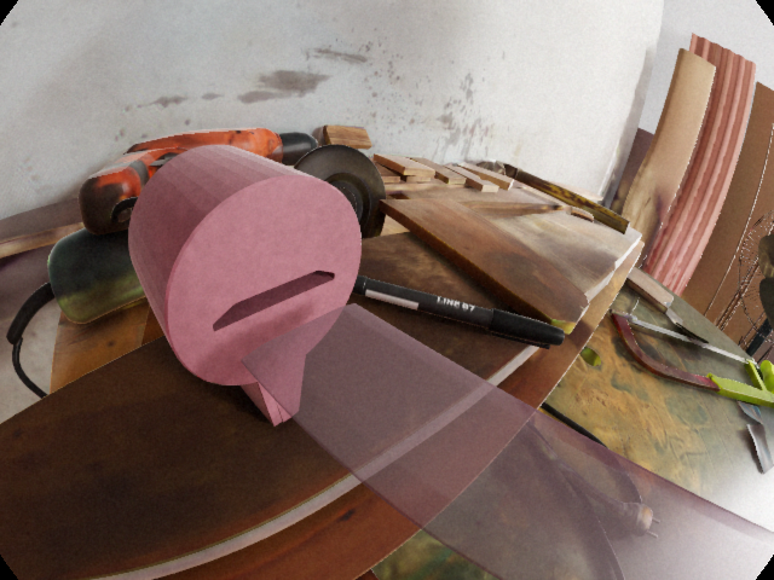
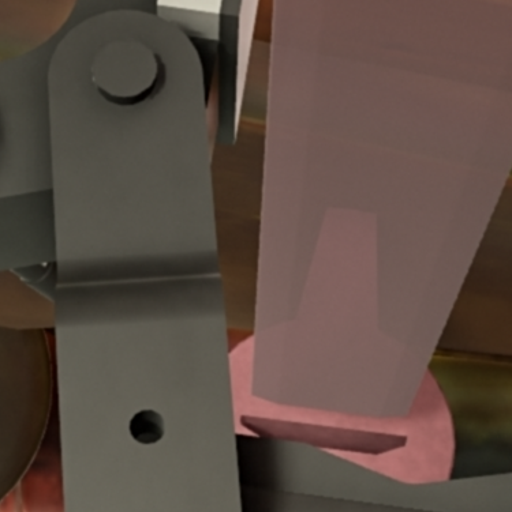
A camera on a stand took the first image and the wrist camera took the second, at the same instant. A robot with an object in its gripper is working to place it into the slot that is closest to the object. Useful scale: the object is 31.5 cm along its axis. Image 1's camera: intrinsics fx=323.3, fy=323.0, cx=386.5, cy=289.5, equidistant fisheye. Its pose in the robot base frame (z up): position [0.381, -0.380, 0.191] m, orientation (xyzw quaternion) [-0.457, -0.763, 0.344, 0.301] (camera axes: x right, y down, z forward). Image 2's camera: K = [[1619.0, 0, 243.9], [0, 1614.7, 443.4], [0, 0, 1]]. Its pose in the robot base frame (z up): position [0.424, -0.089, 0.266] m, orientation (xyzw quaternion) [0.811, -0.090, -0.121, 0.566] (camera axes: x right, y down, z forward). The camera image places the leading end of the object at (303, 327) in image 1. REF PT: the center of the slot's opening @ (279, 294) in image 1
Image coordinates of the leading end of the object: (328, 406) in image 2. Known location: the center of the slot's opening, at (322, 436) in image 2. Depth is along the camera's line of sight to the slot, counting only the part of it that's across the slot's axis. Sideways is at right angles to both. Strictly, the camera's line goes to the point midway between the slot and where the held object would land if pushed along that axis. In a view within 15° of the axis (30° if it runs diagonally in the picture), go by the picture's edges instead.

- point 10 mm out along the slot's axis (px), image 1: (302, 314)
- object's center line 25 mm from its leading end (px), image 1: (380, 386)
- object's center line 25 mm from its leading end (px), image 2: (336, 374)
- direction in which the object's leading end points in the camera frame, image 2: [-0.01, 0.24, 0.97]
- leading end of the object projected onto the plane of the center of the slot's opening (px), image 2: (325, 423)
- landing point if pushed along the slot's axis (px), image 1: (278, 305)
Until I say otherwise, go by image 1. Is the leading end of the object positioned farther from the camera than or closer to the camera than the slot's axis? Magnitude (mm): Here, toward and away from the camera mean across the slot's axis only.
2.6 mm farther
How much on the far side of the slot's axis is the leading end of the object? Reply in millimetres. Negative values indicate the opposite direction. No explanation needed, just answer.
+2.6
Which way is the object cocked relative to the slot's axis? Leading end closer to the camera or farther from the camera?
farther
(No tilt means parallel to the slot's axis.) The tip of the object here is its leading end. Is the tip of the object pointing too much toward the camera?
No
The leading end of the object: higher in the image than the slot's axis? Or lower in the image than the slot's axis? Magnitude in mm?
2.2 mm lower
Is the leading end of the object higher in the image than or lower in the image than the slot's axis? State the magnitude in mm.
2.2 mm lower
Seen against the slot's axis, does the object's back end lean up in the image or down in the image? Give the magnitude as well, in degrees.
2° up
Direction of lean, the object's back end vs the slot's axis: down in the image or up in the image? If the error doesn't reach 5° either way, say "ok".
ok
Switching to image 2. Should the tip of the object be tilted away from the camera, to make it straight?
No
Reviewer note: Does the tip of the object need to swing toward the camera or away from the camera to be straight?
The tip needs to swing 5° toward the camera.
